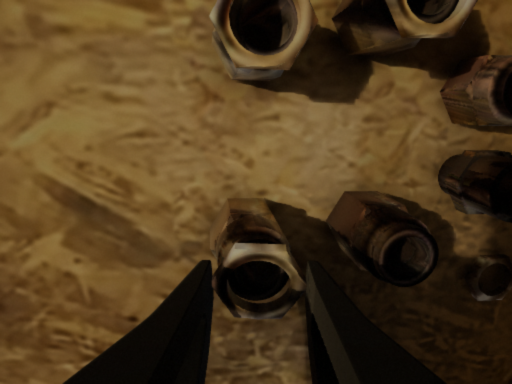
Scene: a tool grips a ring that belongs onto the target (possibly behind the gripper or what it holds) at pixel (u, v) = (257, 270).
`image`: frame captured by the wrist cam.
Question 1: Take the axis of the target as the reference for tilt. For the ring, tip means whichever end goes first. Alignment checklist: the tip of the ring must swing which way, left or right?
left
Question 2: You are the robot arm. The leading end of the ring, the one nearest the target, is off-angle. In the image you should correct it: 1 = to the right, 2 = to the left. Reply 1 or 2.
2
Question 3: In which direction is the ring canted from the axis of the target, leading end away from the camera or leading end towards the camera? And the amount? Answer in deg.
Towards, 10°
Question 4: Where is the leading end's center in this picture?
(259,278)
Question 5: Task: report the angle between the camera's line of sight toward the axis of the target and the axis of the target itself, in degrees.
26°
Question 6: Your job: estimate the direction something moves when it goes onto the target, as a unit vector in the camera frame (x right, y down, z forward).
[-0.12, -0.22, 0.97]
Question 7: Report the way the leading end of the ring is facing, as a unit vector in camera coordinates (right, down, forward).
[0.02, -0.43, 0.90]
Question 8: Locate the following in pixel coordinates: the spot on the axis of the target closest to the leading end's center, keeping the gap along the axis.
(260,278)
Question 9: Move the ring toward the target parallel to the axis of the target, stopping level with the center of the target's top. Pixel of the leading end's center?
(257,271)
